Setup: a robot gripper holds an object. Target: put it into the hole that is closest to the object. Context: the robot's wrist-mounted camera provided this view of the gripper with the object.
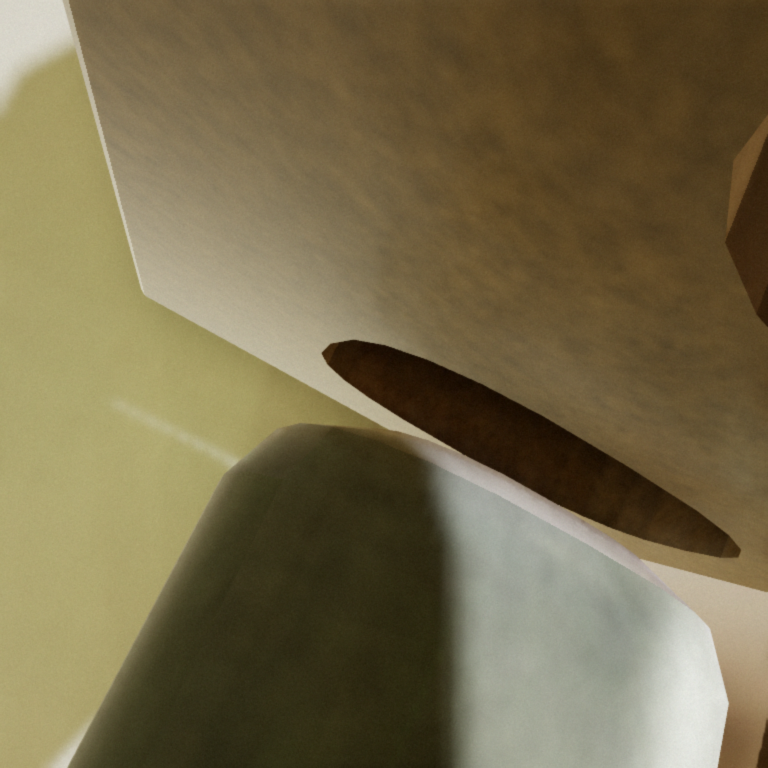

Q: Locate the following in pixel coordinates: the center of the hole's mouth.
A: (523, 456)
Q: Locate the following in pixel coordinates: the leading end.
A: (495, 510)
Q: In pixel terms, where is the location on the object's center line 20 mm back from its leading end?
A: (414, 745)
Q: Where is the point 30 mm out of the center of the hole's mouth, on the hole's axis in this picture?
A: (398, 744)
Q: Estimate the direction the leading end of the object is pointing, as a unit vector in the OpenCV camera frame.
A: [0.38, -0.85, 0.37]
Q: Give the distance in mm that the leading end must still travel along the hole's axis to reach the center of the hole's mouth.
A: 7.1 mm
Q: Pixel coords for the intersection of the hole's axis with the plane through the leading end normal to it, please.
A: (496, 520)
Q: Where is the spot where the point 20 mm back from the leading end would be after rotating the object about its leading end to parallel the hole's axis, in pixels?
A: (399, 730)
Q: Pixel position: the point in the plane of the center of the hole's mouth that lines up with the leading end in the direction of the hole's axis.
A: (526, 439)
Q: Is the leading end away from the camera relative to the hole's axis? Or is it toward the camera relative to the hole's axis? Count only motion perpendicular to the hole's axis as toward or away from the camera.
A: toward
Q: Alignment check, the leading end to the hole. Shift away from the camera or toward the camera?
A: away
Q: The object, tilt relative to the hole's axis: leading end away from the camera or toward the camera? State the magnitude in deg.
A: away, 9 deg
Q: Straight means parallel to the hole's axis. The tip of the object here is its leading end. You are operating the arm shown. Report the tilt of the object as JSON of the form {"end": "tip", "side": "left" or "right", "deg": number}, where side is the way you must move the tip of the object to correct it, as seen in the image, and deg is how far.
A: {"end": "tip", "side": "right", "deg": 4}
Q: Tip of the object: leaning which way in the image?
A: Left
